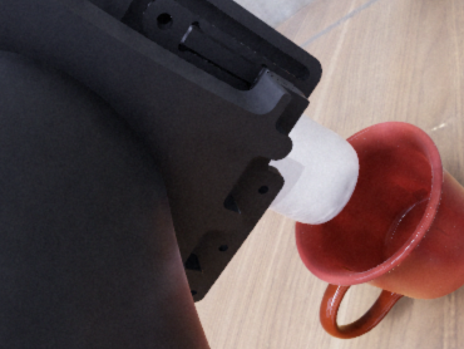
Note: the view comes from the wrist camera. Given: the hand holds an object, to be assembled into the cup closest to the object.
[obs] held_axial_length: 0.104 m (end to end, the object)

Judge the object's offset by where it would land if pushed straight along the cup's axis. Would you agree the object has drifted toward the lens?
No
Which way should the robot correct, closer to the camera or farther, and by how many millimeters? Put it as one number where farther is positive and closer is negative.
-11.4 mm
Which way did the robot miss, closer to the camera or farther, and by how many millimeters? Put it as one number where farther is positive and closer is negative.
+11.4 mm
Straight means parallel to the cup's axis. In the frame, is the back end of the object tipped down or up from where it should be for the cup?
down
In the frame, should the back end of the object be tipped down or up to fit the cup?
up
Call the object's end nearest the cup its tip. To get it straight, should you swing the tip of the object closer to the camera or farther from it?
farther
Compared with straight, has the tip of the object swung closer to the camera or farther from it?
closer
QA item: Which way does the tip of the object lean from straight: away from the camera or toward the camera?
The tip leans 6° toward the camera.
